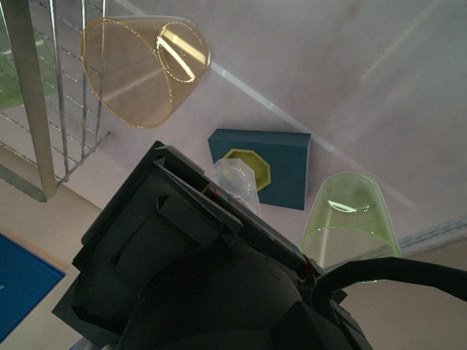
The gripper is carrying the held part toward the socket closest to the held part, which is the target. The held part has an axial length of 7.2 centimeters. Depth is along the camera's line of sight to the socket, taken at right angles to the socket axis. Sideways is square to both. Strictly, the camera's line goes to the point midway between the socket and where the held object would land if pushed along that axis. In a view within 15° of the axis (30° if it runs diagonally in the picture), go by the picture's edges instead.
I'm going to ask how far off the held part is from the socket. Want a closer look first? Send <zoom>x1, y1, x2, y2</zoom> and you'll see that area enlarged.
<zoom>190, 120, 290, 220</zoom>
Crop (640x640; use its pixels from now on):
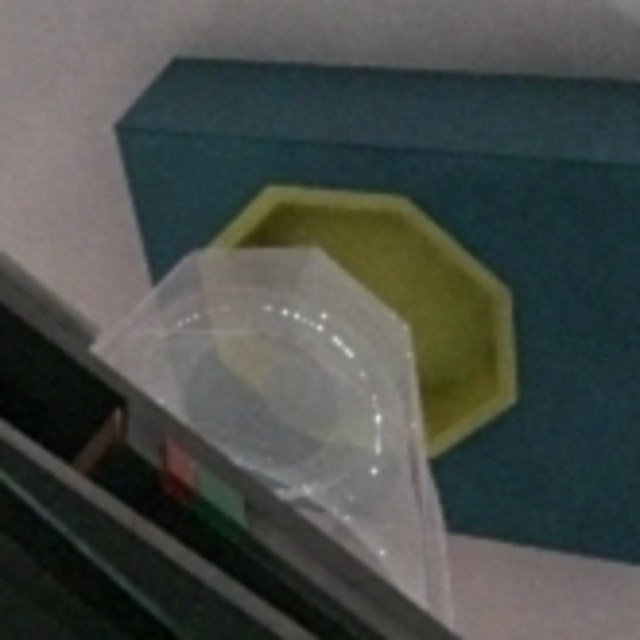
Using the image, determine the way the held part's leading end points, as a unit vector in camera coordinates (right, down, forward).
[0.15, -0.43, 0.89]
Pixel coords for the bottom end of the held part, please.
[268, 381]
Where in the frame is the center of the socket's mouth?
[355, 328]
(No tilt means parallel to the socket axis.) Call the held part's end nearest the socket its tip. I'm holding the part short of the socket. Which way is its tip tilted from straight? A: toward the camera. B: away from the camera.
B
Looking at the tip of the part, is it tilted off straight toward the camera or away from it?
Away
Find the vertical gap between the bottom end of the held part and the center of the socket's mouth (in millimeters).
26.1 mm
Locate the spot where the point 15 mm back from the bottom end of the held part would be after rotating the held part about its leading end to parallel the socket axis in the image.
[230, 446]
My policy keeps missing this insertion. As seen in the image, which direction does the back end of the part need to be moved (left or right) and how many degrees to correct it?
Left, 6 degrees
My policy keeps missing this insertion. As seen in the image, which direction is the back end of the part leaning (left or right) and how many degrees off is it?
Right, 6 degrees
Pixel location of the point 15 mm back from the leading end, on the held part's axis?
[252, 428]
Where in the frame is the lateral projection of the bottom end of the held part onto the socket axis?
[299, 429]
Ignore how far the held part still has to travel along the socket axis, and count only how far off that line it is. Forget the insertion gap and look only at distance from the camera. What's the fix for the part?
Move it away from the camera.
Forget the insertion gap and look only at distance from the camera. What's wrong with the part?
Too close to the camera.
